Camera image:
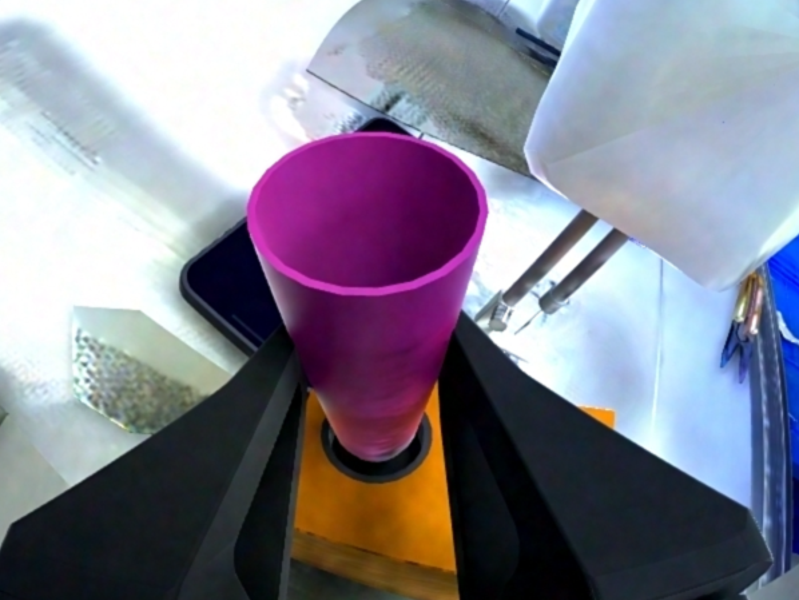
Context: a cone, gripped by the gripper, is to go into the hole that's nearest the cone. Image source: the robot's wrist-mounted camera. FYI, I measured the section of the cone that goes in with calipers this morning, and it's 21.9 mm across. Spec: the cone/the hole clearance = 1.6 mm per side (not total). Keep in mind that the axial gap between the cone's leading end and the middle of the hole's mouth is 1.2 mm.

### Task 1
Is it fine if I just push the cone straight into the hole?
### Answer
Yes. It's lined up and straight, so guide it straight in.
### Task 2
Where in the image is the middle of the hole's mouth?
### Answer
(376, 433)
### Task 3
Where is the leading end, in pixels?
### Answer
(375, 433)
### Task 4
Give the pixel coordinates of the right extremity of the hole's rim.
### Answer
(424, 434)
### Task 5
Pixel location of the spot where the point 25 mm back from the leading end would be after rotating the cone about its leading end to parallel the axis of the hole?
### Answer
(376, 391)
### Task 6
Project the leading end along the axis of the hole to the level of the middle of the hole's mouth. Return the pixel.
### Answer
(375, 435)
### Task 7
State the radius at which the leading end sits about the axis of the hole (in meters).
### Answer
0.001
